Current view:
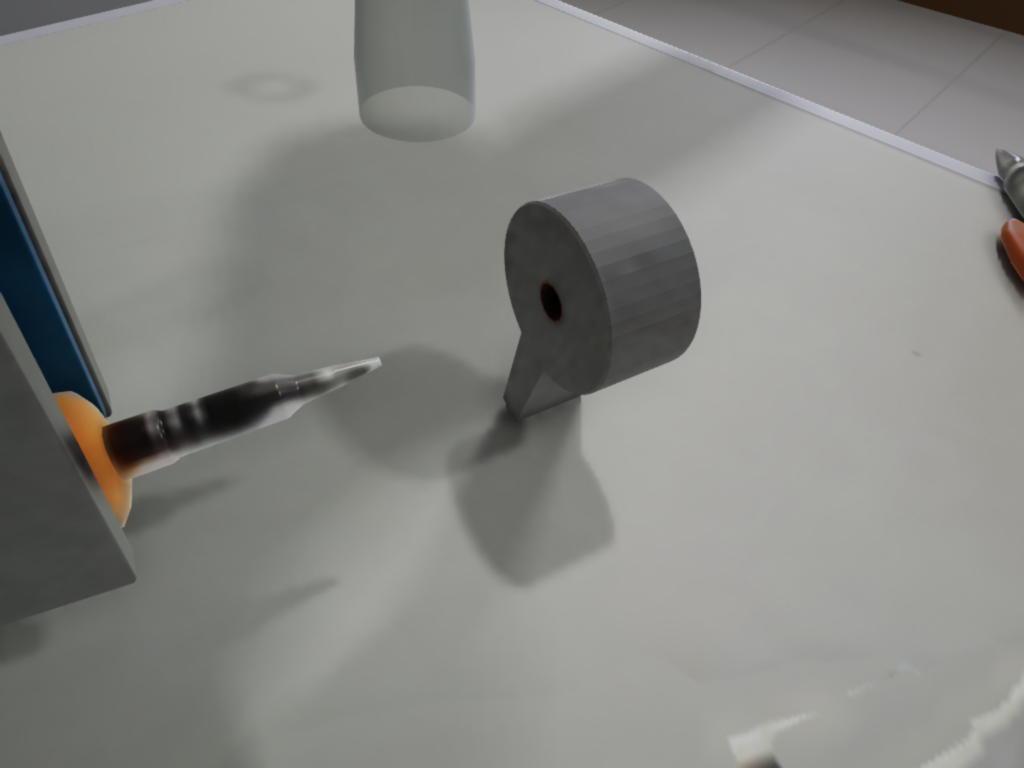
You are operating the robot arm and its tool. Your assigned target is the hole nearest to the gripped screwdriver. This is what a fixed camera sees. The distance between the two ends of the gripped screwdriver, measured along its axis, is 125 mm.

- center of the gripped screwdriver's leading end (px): (379, 361)
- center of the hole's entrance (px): (550, 302)
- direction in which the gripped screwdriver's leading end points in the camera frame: [0.89, -0.34, 0.30]
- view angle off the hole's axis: 63.6°
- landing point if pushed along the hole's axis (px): (552, 303)
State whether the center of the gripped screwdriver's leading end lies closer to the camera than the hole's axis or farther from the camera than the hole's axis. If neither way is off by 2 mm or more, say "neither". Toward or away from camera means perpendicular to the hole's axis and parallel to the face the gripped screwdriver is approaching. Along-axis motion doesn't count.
neither
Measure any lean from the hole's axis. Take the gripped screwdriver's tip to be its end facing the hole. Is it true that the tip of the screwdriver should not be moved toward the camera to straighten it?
Yes
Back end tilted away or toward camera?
away
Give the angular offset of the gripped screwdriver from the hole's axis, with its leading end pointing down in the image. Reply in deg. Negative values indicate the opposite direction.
-0.5
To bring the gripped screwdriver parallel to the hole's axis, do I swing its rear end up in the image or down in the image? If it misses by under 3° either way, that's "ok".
ok
